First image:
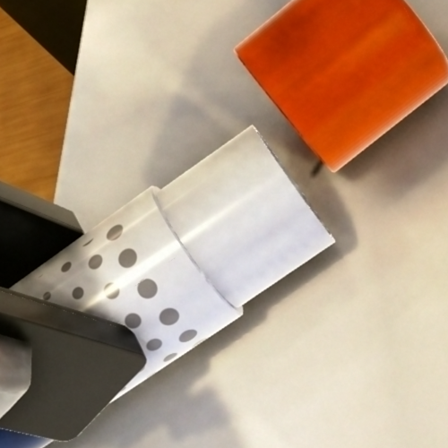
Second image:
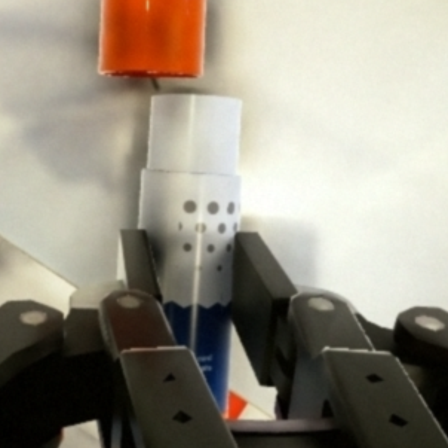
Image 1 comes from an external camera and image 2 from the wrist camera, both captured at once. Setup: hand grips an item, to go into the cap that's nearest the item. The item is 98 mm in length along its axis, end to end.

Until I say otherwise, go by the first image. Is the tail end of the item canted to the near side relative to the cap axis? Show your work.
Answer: Leading end at x=293, y=182
30 mm back along its center line: x=146, y=285
If it were straight, that would be at x=153, y=292
The difference has a component of 1.4 px to the near side
At about 1.33 px/mm, that's 1.4 / 1.33 = 1.1 mm
Its tail end leans asin(1.1 / 30) = 2° that way, so its leading end points to the far side
Final answer: Yes
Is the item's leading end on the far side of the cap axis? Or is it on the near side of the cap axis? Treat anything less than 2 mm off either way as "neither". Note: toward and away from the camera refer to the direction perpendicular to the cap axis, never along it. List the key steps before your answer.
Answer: The first image: leading end at x=293, y=182, cap at x=282, y=111
The second image: leading end at x=196, y=99, cap at x=150, y=75
Let g be the gap along the axis, d the offset away from the first image's camera, and s the offset downward in the first image
s ≈ 10.5 mm
In the first image it looks 5.9 mm out along the axis: 1.0 g - 0.03 d = 5.9
In the second image it looks 12.4 mm across the axis (right is positive): -0.73 d + 0.68 s = 12.4
Solving: g = 5.7 mm, d = -7.2 mm
Final answer: Near side
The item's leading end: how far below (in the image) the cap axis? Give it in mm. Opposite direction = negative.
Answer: 10.5
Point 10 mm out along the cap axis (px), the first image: x=236, y=148
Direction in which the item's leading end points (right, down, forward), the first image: [0.79, -0.56, -0.24]
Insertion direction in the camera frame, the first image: [0.75, -0.61, -0.27]
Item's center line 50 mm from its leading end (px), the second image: x=184, y=287
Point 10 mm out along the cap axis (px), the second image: x=148, y=113
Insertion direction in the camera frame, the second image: [0.04, -0.99, -0.10]
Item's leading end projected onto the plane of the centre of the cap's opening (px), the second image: x=197, y=77
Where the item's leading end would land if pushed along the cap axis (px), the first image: x=321, y=160
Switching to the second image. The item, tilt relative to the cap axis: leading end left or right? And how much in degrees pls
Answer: Right, 1°
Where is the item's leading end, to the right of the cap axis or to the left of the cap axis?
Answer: Right
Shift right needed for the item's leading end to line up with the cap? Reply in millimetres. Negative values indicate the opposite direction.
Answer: -12.3
